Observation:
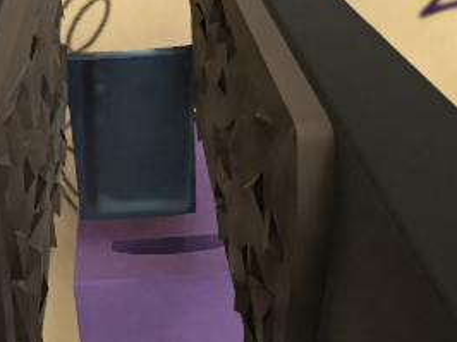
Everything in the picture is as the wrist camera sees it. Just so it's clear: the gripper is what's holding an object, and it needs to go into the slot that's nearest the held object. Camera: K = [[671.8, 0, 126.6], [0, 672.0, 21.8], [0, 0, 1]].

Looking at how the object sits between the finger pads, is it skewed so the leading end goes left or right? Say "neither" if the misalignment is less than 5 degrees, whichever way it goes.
neither
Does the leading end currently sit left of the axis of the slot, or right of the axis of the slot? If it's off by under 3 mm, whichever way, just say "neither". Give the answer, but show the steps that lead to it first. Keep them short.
Leading end at [138, 215], slot at [173, 245]
Gap along the axis ≈ 8.6 mm
Pushed straight in, it lands at [142, 265]
Its miss has a component of 32.6 px left
Scale that way ≈ 7.03 px/mm
Offset = 32.6 / 7.03 = 4.6 mm
=> Left
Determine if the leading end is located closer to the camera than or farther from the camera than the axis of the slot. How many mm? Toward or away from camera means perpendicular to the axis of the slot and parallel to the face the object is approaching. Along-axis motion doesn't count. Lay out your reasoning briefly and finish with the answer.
Leading end at [138, 215], slot at [173, 245]
Gap along the axis ≈ 8.6 mm
Pushed straight in, it lands at [142, 265]
Its miss has a component of 18.2 px closer to the camera
Scale that way ≈ 4.98 px/mm
Offset = 18.2 / 4.98 = 3.7 mm
=> 3.7 mm closer
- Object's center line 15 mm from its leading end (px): [132, 119]
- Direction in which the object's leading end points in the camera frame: [0.06, 0.92, 0.40]
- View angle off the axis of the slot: 49 degrees
